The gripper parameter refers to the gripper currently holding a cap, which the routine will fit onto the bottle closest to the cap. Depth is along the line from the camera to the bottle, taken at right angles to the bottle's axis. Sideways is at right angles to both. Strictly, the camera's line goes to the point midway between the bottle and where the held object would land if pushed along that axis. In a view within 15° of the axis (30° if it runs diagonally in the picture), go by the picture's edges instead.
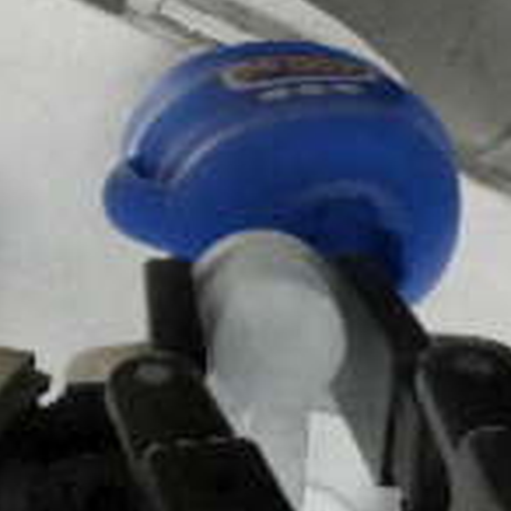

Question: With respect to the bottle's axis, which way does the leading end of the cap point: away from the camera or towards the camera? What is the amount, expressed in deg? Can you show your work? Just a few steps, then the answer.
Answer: If it were straight, the cap would be seen about 22° from end-on
It's seen about 16° from end-on
Its tail end leans 22 - 16 = 6° towards the camera, so its leading end points away from the camera
Answer: away, 6 degrees
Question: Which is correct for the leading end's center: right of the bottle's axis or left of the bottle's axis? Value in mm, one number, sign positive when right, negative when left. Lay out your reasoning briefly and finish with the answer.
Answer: Leading end at (257, 303), bottle at (355, 263)
Gap along the axis ≈ 9.0 mm
Pushed straight on, it lands at (250, 285)
Its miss has a component of 103.0 px left
Scale that way ≈ 6.0 px/mm
Offset = 103.0 / 6.0 = 17.2 mm
Answer: -17.2
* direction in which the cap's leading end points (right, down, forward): [0.06, -0.26, 0.96]
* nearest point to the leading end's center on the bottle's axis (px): (368, 281)
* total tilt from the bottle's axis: 6 degrees
